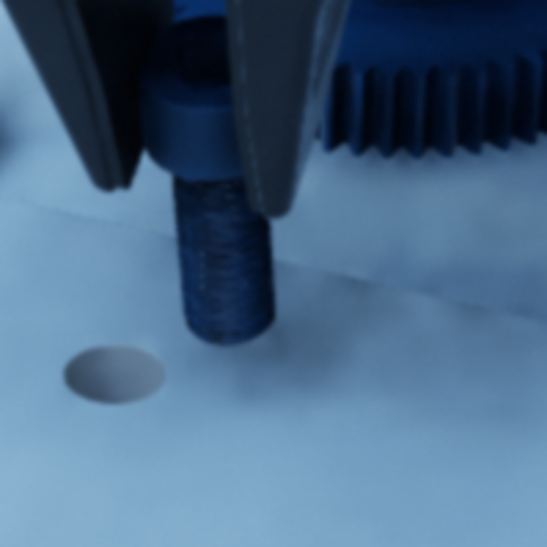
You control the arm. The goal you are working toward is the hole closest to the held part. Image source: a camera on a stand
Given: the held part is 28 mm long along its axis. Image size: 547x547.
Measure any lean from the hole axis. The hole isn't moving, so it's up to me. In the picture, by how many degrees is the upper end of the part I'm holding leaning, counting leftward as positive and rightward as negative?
4°

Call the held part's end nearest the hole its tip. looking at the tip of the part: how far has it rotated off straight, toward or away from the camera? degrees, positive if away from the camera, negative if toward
+8°

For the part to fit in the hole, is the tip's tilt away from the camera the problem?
Yes

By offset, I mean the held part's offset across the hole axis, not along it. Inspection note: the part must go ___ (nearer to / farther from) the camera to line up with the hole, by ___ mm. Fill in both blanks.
Farther from, 5 mm

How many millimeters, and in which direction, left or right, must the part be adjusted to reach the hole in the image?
10 mm, left

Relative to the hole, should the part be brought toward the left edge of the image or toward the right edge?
It should be brought toward the left edge.

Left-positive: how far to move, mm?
10 mm
